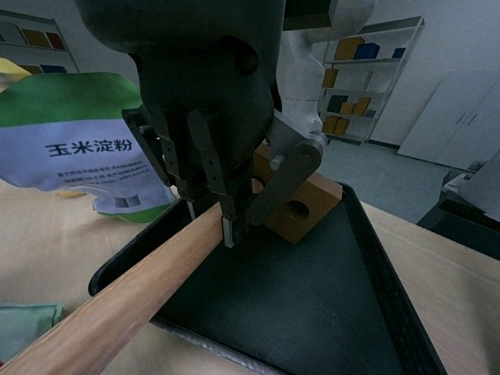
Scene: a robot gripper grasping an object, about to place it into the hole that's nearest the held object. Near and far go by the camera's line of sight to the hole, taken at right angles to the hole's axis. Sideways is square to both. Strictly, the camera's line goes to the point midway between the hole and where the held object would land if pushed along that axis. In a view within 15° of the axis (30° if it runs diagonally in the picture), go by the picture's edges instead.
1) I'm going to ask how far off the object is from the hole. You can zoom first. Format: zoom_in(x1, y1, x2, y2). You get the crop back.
zoom_in(190, 160, 290, 260)
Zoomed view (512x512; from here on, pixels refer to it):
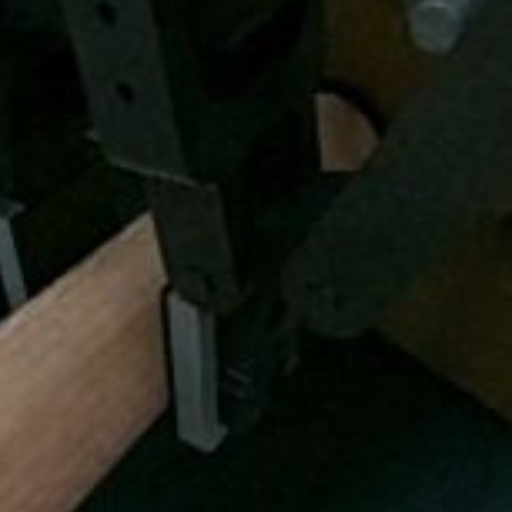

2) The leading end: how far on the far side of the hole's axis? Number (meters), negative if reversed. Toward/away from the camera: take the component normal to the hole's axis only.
0.0026

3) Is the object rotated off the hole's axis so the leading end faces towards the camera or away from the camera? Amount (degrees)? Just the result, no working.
5° away

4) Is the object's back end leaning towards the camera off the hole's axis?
yes

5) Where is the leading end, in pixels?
[330, 142]

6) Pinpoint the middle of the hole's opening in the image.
[334, 130]

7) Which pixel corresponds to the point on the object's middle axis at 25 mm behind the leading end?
[281, 187]

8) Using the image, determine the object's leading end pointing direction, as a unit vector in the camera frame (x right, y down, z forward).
[0.47, -0.41, 0.78]

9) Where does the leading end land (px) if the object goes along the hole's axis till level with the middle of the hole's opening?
[333, 139]
